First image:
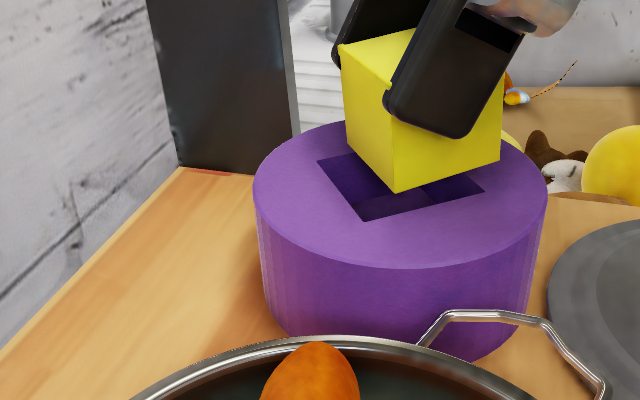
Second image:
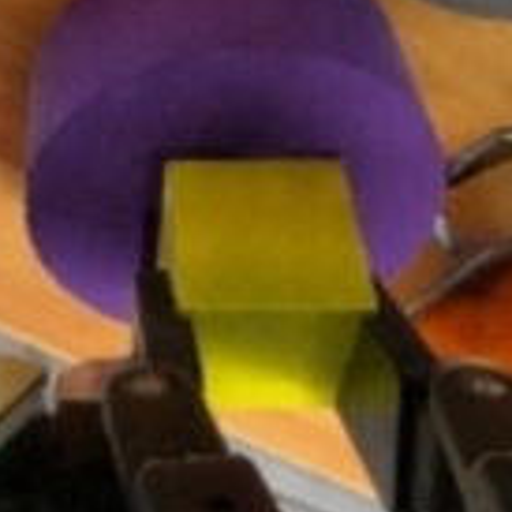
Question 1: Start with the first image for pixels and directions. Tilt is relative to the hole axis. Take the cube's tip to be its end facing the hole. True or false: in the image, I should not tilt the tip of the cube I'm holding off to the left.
False
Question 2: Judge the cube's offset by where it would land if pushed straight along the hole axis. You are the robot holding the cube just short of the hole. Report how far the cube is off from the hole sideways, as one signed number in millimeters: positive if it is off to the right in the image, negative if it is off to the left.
+5.9 mm
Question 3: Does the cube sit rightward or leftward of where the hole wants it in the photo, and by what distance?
Rightward, 5.9 mm
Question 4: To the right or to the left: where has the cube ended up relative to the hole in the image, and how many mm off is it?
To the right, 5.9 mm
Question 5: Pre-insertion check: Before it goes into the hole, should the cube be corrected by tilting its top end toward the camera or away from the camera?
Its top end should be tilted 3° away from the camera.
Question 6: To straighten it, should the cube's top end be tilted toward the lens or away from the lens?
Away from the lens, 3 degrees.
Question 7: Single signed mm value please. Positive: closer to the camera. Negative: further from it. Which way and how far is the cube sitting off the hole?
-2.8
